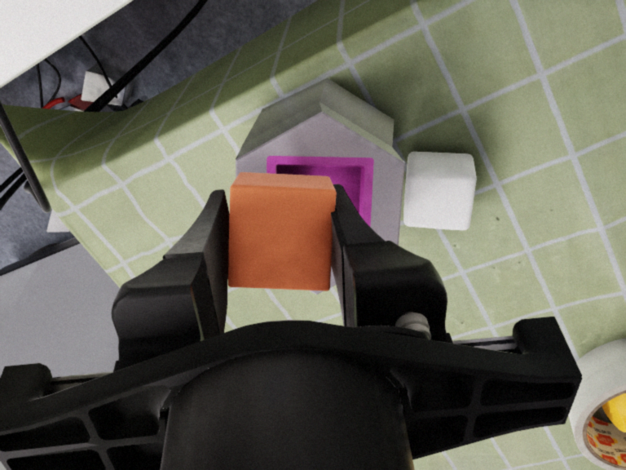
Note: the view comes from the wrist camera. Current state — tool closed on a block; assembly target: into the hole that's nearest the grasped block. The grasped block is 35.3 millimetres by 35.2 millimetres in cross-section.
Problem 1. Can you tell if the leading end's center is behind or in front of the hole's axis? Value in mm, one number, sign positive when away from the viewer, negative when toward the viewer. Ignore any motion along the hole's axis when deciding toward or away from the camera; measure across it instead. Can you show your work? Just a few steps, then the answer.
Leading end at [283, 218], hole at [319, 208]
Gap along the axis ≈ 19.4 mm
Pushed straight in, it lands at [284, 204]
Its miss has a component of 4.9 px toward the viewer
Scale that way ≈ 2.26 px/mm
Offset = 4.9 / 2.26 = 2.2 mm
Answer: -2.2
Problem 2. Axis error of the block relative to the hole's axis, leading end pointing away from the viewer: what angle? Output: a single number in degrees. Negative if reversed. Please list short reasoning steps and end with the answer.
Leading end at [283, 218]
30 mm back along its center line: [282, 236]
If it were straight, that would be at [281, 244]
The difference has a component of 8.5 px toward the viewer
At about 2.74 px/mm, that's 8.5 / 2.74 = 3.1 mm
Its tail end leans asin(3.1 / 30) = 6° that way, so its leading end points away from the viewer
Answer: 6
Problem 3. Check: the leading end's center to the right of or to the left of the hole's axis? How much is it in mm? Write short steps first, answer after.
Leading end at [283, 218], hole at [319, 208]
Gap along the axis ≈ 19.4 mm
Pushed straight in, it lands at [284, 204]
Its miss has a component of 35.1 px to the left
Scale that way ≈ 2.35 px/mm
Offset = 35.1 / 2.35 = 14.9 mm
Answer: 14.9 mm left
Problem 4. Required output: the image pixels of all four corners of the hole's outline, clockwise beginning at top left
[275, 164], [365, 166], [360, 250], [274, 248]
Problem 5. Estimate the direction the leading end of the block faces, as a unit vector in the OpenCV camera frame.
[-0.04, -0.23, 0.97]
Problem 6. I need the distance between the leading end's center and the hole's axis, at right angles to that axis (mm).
15.1
